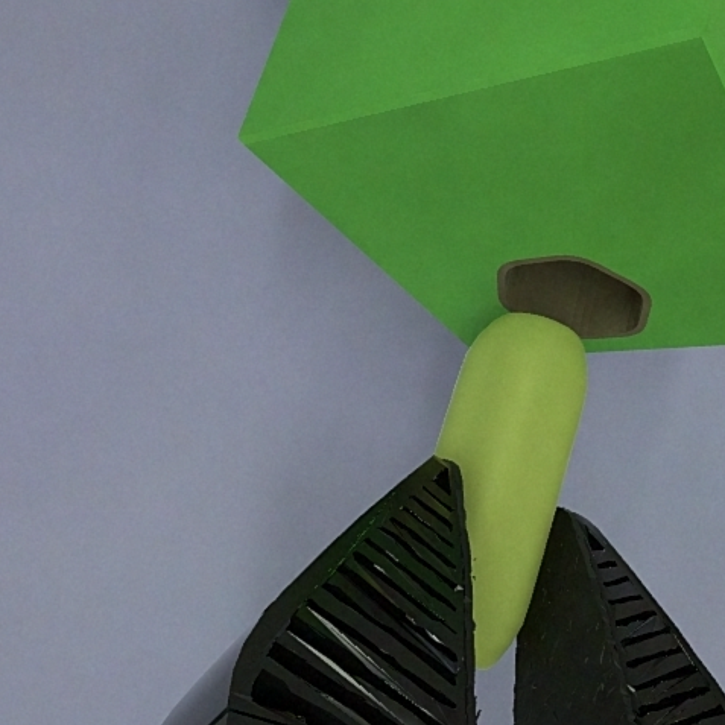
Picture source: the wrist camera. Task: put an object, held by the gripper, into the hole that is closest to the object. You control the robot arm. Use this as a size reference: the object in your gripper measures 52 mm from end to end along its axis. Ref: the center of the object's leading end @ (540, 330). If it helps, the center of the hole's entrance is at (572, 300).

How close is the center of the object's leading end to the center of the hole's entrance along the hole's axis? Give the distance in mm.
5 mm
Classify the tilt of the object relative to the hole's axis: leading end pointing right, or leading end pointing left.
Right
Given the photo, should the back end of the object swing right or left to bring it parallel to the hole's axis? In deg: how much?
Right, 3 degrees
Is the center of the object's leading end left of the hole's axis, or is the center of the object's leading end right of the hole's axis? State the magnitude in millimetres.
Left, 4 mm
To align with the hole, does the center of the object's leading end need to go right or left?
Right
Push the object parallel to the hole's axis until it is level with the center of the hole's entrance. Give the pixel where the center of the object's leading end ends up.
(547, 301)
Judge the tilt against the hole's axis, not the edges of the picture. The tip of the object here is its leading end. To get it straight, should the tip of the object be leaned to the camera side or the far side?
Lean it 6° to the far side.
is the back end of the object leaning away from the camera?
yes
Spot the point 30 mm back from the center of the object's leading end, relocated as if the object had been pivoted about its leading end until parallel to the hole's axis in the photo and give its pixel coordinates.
(498, 510)
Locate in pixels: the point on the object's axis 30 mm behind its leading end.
(486, 511)
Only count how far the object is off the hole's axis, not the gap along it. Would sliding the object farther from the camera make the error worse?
Yes
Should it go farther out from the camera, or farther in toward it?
Farther in toward the camera, 2 mm.
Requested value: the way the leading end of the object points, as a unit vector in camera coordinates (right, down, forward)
[0.27, -0.93, 0.24]
